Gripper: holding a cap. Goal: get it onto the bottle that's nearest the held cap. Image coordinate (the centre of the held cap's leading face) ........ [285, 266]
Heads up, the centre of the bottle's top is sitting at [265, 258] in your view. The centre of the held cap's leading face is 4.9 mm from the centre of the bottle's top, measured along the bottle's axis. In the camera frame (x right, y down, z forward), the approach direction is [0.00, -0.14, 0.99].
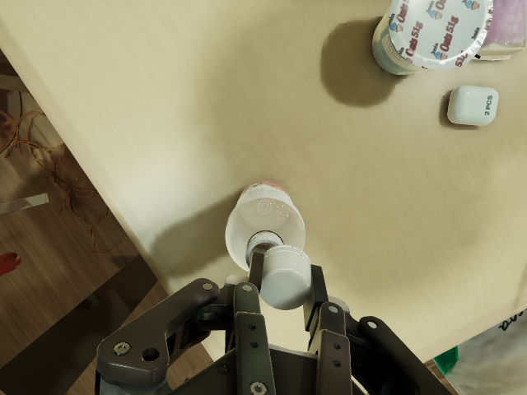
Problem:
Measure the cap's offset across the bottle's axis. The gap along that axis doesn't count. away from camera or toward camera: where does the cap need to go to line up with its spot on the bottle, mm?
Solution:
toward camera, 5 mm
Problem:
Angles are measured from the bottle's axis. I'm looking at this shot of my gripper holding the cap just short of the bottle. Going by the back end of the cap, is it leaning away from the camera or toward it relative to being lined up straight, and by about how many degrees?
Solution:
Away from the camera, 14.9°
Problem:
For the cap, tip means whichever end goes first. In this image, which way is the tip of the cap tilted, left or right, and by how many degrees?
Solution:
Right, 6.0 degrees
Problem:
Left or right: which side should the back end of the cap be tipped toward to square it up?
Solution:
Right
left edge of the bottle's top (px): [246, 260]
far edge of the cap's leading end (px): [287, 287]
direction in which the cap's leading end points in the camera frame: [0.08, -0.40, 0.91]
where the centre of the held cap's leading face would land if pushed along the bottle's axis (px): [284, 263]
